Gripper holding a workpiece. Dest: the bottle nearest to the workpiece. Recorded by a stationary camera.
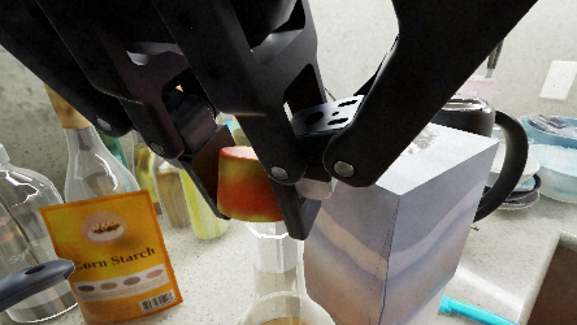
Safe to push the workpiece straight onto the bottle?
Not yet. Tilt the workpiece's top 9 degrees left and 14 degrees to the near side, pivoting on its lower end. Move the workpiece 7 mm right and 5 mm to the far side. Then push it straight on.
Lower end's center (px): (257, 208)
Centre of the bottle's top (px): (275, 219)
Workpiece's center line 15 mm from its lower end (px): (261, 172)
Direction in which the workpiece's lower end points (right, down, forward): [-0.13, 0.97, 0.21]
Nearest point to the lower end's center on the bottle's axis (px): (274, 201)
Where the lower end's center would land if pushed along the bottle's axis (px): (259, 228)
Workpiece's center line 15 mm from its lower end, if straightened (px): (254, 175)
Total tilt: 16 degrees
